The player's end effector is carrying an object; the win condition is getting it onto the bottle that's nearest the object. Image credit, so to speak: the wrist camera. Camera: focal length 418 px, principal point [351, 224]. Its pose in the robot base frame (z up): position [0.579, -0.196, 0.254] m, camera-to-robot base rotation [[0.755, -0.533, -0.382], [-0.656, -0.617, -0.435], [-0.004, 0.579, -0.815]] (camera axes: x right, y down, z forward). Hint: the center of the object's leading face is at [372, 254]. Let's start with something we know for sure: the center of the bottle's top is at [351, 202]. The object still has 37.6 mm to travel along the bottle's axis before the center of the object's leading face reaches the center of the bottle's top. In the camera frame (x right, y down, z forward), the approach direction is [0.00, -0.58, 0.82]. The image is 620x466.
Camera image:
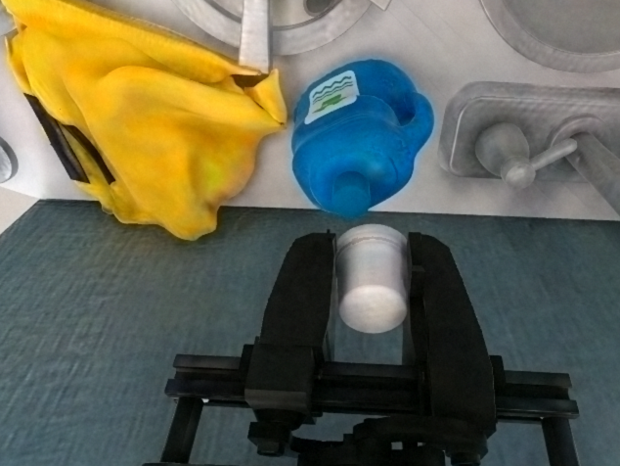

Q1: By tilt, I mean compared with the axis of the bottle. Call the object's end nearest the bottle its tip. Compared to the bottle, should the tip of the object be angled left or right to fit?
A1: Left.
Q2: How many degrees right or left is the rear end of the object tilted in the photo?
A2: 1.7° left.
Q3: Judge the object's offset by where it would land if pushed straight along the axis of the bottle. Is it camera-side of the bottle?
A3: Yes.
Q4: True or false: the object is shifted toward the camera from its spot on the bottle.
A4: True
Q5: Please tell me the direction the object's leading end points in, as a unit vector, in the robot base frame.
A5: [0.02, -0.02, -1.00]
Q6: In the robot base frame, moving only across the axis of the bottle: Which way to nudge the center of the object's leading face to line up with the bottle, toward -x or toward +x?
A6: -x
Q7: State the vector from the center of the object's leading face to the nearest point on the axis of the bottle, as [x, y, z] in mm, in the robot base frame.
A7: [-8.1, 1.2, 0.0]
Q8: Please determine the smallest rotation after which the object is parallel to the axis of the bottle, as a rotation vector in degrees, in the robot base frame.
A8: [1, 1, 0]
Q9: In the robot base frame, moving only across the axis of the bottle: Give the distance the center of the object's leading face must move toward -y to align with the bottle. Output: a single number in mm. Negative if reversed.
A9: -1.2
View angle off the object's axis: 39.8°
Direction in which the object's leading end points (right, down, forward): [0.03, -0.58, 0.81]
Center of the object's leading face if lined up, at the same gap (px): [350, 265]
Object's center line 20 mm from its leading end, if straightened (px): [374, 300]
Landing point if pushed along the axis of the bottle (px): [368, 193]
